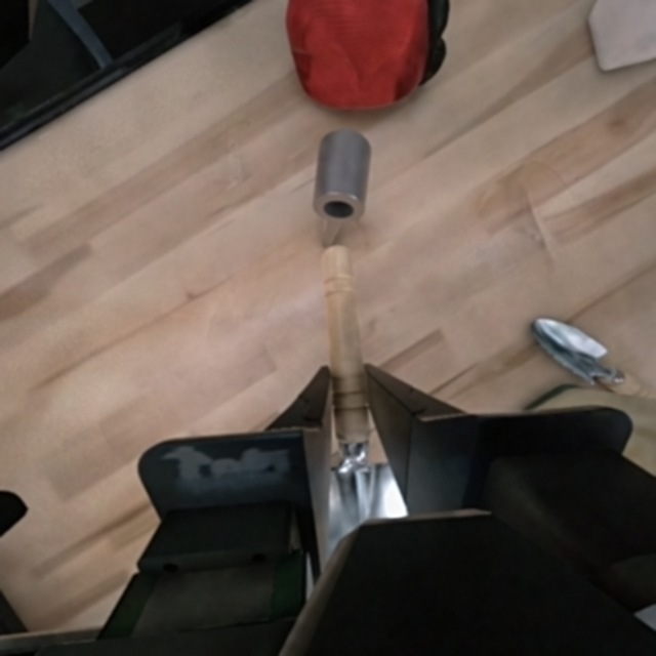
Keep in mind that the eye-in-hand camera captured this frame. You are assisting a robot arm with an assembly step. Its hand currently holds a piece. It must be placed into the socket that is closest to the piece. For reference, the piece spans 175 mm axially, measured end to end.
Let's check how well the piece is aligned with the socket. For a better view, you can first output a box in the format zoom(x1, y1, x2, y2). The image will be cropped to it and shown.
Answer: zoom(210, 150, 470, 410)
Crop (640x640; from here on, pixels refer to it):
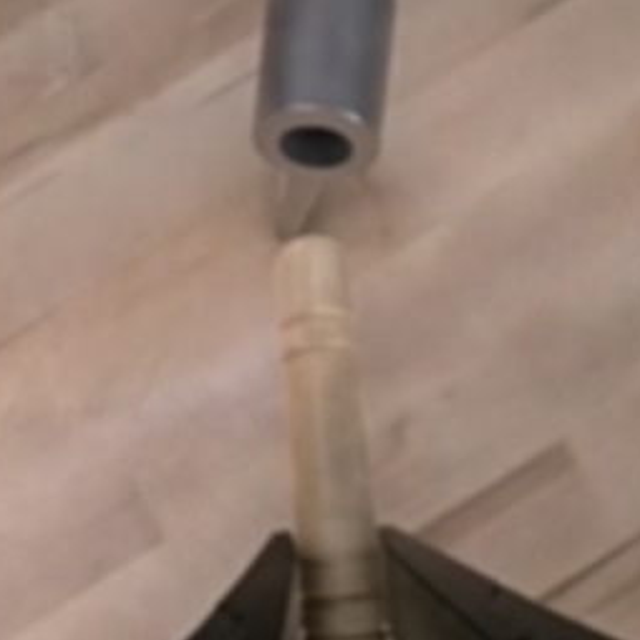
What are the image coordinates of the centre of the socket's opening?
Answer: [315, 148]
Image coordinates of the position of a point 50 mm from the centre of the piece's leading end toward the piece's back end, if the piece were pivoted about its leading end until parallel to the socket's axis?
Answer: [285, 467]
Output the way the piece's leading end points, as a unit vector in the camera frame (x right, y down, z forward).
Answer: [-0.07, -0.98, 0.20]
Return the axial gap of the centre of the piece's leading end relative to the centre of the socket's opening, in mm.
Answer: 24.0 mm
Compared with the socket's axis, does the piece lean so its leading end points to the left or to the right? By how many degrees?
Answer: Left, 10°
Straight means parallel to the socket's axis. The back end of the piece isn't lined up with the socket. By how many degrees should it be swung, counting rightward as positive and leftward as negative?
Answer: -10°
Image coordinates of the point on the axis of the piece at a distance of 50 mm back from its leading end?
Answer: [328, 466]
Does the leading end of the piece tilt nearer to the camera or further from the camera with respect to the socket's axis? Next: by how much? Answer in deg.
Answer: Further, 12°
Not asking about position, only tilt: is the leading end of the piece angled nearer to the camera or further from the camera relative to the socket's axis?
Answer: Further
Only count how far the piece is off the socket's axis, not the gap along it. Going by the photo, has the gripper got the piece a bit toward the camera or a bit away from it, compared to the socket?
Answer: A bit toward the camera, 2.3 mm.
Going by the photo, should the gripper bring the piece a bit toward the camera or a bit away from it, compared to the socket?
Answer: A bit away from the camera, 2.3 mm.
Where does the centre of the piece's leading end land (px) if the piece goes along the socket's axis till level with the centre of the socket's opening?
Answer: [322, 143]
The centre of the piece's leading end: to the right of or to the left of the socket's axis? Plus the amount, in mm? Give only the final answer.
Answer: Right, 1.4 mm
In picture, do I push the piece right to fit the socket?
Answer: No
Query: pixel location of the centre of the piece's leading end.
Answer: [310, 249]
